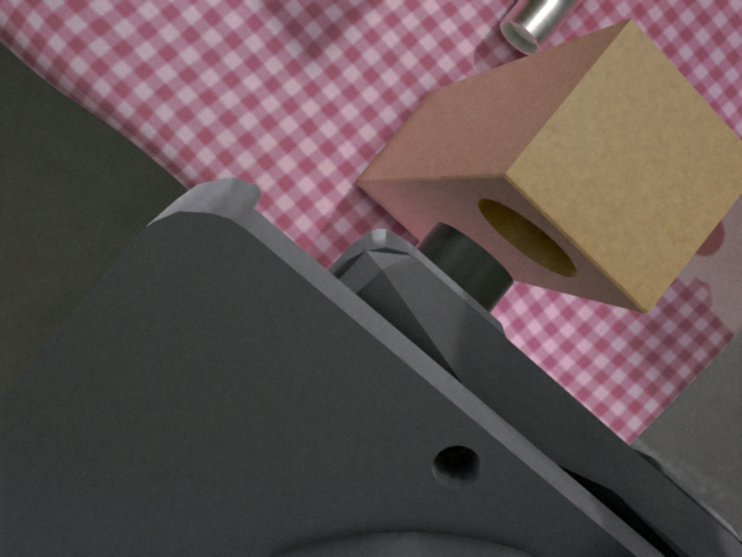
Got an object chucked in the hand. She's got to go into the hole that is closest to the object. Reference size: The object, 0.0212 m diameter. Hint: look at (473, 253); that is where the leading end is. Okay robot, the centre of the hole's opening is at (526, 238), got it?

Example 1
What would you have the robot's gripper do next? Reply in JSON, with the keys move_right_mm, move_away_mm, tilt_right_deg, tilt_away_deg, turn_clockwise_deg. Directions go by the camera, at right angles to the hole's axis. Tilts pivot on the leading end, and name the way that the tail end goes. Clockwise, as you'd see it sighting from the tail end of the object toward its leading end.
{"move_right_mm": 6.7, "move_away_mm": 2.1, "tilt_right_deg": 0, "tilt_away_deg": 0, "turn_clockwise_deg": 0}
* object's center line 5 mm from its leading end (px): (459, 271)
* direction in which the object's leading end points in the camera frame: [0.63, -0.77, 0.09]
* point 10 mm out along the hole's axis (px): (497, 273)
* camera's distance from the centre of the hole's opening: 17.7 cm
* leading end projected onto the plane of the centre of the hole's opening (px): (503, 217)
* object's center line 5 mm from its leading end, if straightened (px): (459, 271)
